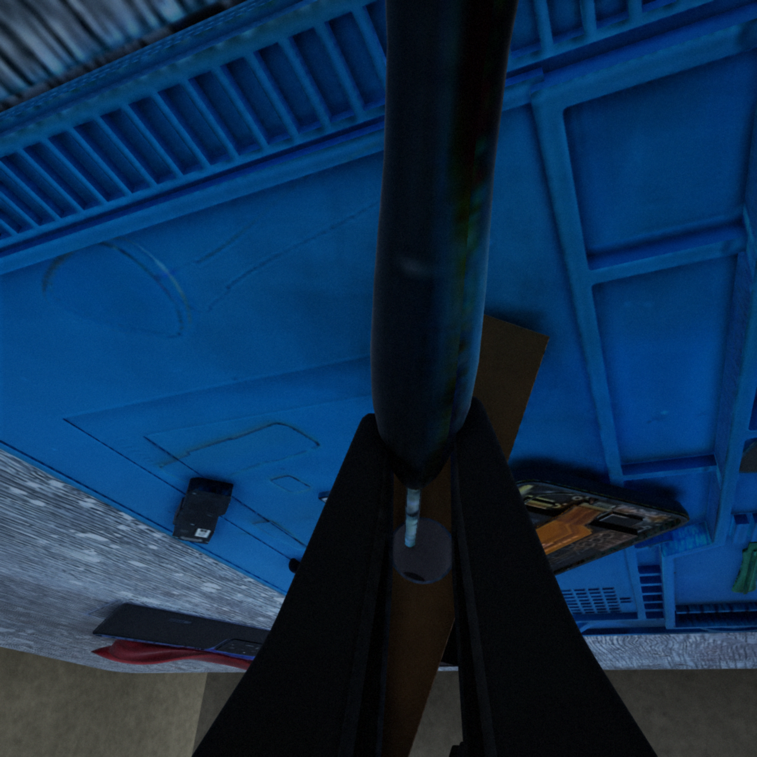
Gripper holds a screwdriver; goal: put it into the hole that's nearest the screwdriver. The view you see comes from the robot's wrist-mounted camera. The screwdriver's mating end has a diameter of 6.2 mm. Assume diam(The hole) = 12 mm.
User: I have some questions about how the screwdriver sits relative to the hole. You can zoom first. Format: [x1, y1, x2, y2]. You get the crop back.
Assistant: [320, 470, 470, 620]
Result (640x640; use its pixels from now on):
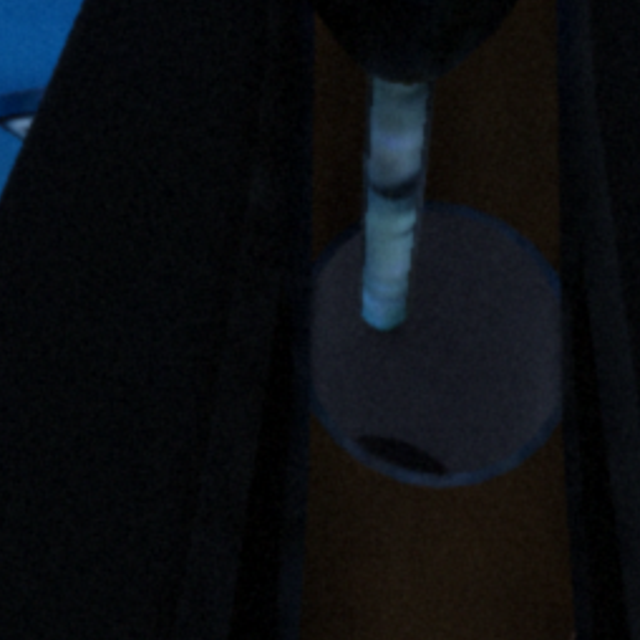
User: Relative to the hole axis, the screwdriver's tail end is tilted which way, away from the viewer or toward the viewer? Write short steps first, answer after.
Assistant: Leading end at [383, 322]
30 mm back along its center line: [403, 63]
If it were straight, that would be at [450, 50]
The difference has a component of 25.8 px toward the viewer
At about 25.86 px/mm, that's 25.8 / 25.86 = 1.0 mm
Its tail end leans asin(1.0 / 30) = 2° that way, so its leading end points away from the viewer
=> toward
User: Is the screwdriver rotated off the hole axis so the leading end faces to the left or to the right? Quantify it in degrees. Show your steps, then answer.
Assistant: Leading end at [383, 322]
30 mm back along its center line: [403, 63]
If it were straight, that would be at [450, 50]
The difference has a component of 41.3 px to the left
At about 28.21 px/mm, that's 41.3 / 28.21 = 1.5 mm
Its tail end leans asin(1.5 / 30) = 3° that way, so its leading end points to the right
=> 3 degrees right
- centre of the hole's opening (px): [435, 339]
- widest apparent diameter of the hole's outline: 271 px
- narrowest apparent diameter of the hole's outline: 256 px
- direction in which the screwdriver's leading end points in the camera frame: [0.02, 0.54, 0.84]
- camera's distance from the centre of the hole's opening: 12.1 cm
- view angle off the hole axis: 19 degrees
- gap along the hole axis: 0.9 mm
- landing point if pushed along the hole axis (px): [381, 329]
